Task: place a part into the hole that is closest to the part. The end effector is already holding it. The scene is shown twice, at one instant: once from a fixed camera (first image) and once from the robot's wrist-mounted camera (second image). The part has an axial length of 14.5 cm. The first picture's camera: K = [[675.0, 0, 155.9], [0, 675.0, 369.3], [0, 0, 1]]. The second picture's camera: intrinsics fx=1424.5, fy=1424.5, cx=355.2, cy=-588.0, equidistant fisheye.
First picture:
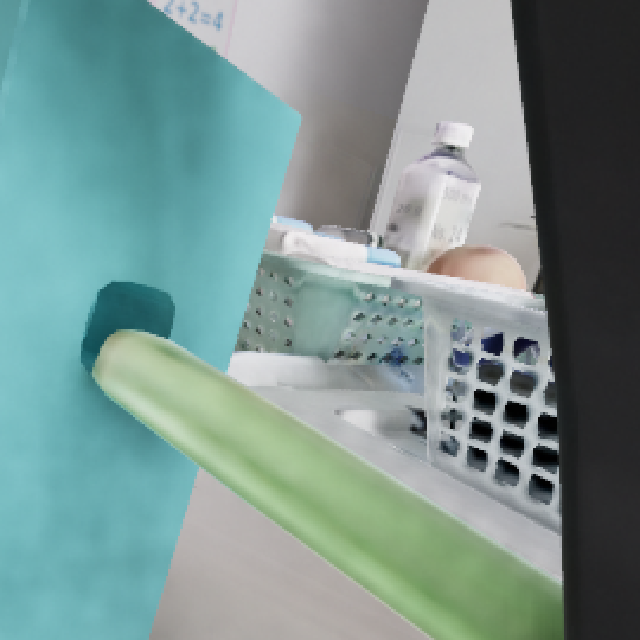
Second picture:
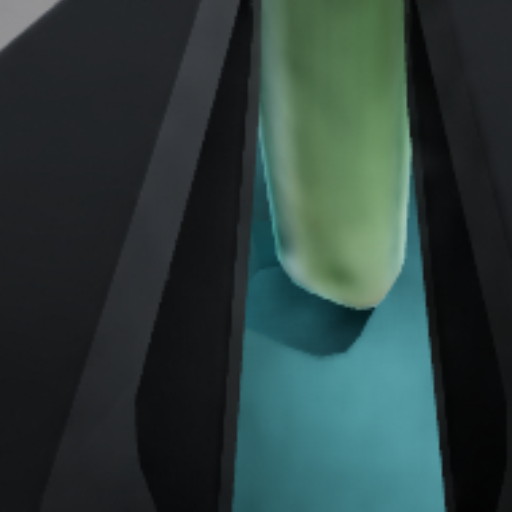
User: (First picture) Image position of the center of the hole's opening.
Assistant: (130, 331)

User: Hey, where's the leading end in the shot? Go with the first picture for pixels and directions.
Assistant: (120, 353)

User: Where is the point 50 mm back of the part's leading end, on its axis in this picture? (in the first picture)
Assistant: (440, 571)

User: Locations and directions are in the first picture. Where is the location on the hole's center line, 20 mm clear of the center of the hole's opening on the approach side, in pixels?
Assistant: (235, 371)

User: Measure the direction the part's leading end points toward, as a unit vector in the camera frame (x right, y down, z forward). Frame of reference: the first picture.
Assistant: [-0.72, -0.48, 0.50]

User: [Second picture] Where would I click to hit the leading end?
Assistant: (341, 275)

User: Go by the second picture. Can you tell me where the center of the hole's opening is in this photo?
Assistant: (296, 287)

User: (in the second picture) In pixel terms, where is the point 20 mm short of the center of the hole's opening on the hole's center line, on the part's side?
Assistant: (287, 232)

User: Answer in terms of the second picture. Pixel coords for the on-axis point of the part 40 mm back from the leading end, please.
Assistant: (333, 71)

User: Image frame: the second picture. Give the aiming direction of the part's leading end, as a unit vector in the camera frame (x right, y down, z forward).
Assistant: [0.01, 0.91, 0.41]

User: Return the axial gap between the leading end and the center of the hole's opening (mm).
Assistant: 3 mm

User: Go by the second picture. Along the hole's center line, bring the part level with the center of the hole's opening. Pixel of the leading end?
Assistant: (342, 283)

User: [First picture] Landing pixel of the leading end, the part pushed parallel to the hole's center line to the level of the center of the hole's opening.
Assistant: (104, 347)

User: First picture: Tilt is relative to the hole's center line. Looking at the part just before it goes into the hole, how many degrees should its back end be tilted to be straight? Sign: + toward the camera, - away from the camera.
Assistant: +7°

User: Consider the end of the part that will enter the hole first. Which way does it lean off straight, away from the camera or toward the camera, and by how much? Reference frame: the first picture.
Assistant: Toward the camera, 7°

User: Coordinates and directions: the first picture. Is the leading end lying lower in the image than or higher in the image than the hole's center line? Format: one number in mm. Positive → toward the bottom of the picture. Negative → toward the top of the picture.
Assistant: 4

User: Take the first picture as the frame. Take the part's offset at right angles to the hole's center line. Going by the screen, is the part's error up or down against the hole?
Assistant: The error is down on the screen.

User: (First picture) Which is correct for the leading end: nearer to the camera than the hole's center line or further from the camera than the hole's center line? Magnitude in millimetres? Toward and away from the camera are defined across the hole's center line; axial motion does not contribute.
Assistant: Nearer, 4 mm

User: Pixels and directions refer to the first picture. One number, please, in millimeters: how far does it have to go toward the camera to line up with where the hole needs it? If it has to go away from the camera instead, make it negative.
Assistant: -4 mm
